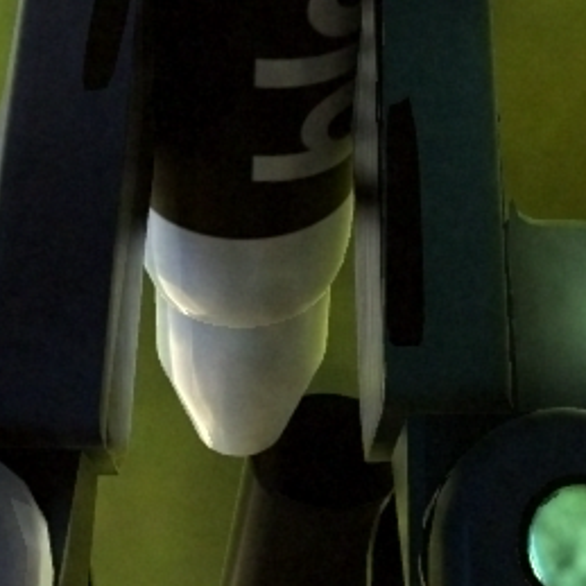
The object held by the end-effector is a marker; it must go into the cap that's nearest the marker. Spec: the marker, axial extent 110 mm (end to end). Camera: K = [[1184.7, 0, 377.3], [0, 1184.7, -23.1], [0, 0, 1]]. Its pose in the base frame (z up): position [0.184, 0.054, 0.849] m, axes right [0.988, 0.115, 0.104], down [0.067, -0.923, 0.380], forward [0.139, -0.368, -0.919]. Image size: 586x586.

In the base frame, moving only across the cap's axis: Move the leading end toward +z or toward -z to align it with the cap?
-z

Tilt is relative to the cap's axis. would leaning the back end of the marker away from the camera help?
yes

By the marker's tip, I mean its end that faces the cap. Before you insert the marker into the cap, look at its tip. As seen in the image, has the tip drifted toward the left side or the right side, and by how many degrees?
The right side, 2 degrees

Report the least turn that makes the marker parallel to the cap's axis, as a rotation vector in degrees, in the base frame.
[-8, 0, -3]

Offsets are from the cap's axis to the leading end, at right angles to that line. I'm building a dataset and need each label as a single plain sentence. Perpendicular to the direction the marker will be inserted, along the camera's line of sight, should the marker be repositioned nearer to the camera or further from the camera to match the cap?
It should be repositioned further from the camera.

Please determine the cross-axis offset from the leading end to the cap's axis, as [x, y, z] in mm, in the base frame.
[8.7, 0.0, -1.8]

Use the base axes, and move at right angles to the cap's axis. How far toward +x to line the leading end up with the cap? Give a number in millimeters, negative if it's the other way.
9
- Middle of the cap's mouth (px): [329, 450]
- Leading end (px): [240, 418]
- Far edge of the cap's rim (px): [332, 396]
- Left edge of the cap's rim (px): [251, 442]
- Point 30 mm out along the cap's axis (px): [364, 171]
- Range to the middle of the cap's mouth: 11.9 cm
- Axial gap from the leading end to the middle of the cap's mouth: 5 mm
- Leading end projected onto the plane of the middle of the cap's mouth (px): [236, 463]
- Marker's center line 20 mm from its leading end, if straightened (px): [257, 228]
